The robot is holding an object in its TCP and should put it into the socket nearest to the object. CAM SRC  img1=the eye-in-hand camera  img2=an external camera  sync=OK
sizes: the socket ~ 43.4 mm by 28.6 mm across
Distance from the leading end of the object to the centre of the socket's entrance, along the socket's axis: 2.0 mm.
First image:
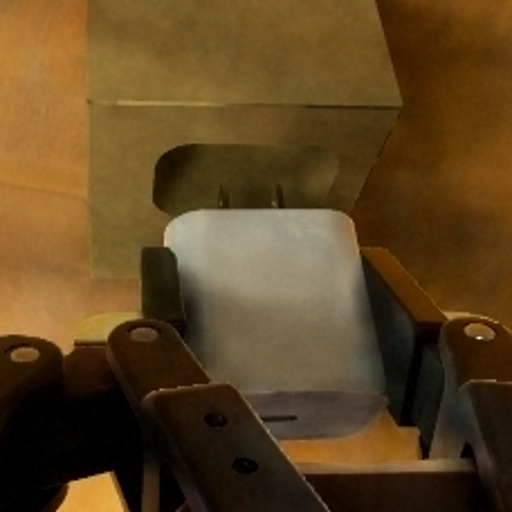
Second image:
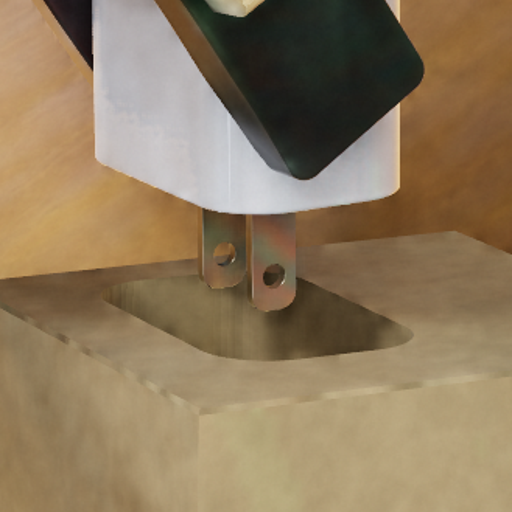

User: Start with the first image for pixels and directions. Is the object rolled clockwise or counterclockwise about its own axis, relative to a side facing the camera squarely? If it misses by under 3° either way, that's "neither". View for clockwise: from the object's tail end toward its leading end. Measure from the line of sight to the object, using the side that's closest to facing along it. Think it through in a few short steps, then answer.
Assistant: Across its leading end, its midline runs from (219, 188) to (278, 188)
Square to the camera, that would run from (219, 192) to (278, 184)
So it's rolled about 12° clockwise
Answer: clockwise
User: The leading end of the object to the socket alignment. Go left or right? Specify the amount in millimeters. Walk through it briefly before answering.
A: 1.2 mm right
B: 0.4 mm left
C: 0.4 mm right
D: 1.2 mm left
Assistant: Leading end at (249, 188), socket at (243, 183)
Gap along the axis ≈ 2.0 mm
Pushed straight in, it lands at (248, 181)
Its miss has a component of 4.9 px right
Scale that way ≈ 4.19 px/mm
Offset = 4.9 / 4.19 = 1.2 mm
Answer: D
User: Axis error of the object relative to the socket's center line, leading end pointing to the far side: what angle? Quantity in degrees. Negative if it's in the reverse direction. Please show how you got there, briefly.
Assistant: If it were straight, the object would be seen about 54° from end-on
It's seen about 52° from end-on
Its tail end leans 54 - 52 = 2° to the near side, so its leading end points to the far side
Answer: 2
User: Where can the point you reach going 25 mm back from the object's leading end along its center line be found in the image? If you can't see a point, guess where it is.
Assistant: (259, 277)
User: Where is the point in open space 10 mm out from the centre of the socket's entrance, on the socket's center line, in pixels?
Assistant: (247, 217)
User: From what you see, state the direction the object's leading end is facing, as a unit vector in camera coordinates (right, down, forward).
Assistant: [-0.04, -0.84, 0.54]
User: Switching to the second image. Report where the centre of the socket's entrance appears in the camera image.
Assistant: (255, 314)
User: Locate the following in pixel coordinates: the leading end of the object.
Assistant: (246, 297)
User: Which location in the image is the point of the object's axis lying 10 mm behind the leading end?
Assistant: (246, 220)
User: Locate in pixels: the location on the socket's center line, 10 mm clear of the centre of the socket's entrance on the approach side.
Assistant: (256, 237)
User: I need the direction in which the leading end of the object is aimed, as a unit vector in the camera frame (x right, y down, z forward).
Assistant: [0.00, 0.96, 0.27]
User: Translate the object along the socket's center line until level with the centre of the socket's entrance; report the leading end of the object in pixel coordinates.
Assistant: (246, 312)
